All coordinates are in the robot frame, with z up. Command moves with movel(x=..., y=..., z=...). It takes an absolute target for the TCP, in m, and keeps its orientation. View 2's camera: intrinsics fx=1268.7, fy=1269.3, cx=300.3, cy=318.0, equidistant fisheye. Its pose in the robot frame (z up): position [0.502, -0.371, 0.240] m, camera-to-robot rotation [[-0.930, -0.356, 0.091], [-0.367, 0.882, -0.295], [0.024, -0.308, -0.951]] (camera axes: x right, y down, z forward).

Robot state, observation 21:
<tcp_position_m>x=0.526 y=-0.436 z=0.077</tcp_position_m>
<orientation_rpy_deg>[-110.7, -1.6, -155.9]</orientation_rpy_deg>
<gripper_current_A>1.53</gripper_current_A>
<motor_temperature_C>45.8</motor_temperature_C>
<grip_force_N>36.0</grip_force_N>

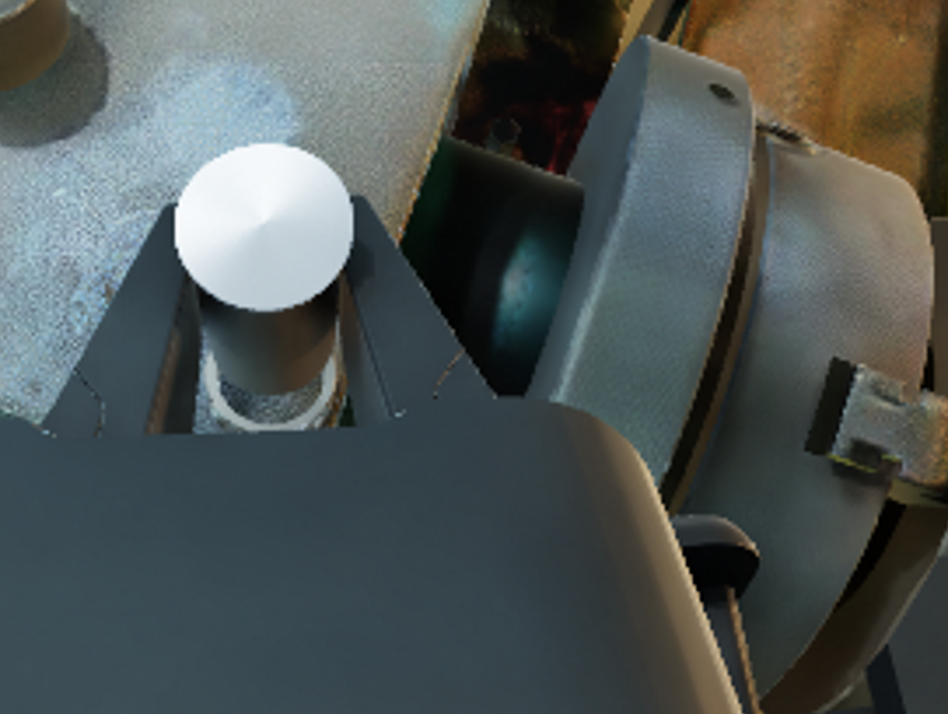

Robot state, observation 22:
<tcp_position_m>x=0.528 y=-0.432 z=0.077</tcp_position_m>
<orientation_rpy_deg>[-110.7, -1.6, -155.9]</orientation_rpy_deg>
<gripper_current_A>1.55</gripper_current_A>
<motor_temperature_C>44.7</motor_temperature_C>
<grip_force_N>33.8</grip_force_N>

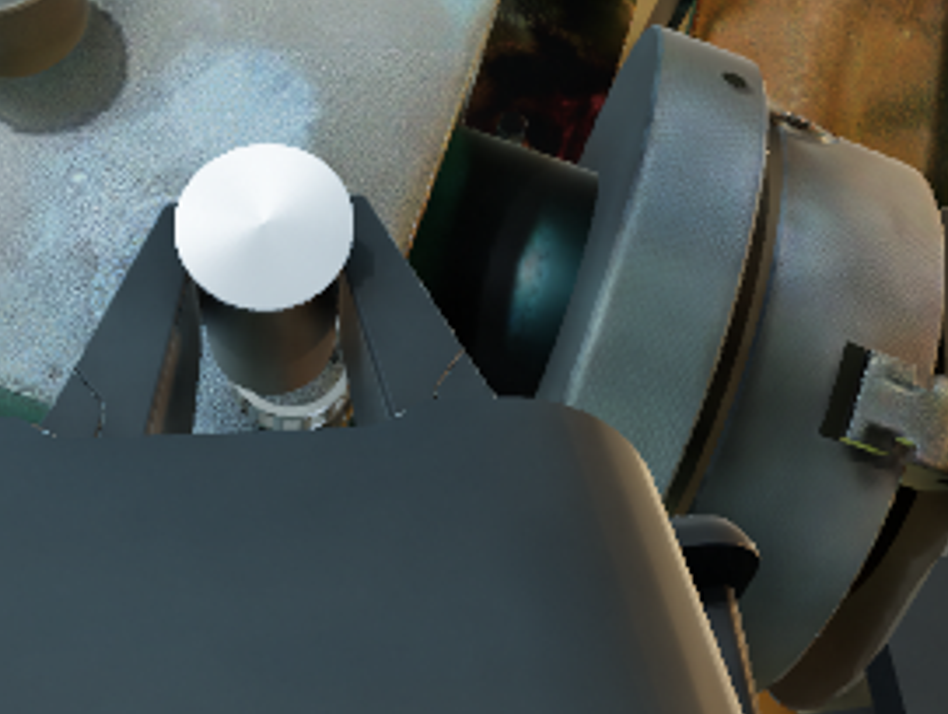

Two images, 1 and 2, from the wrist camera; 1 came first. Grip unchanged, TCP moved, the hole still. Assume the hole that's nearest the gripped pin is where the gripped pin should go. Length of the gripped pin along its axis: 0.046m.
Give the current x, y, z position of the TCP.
x=0.528 y=-0.432 z=0.077
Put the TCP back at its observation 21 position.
movel(x=0.526, y=-0.436, z=0.077)
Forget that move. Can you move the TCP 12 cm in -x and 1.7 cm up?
movel(x=0.408, y=-0.432, z=0.094)
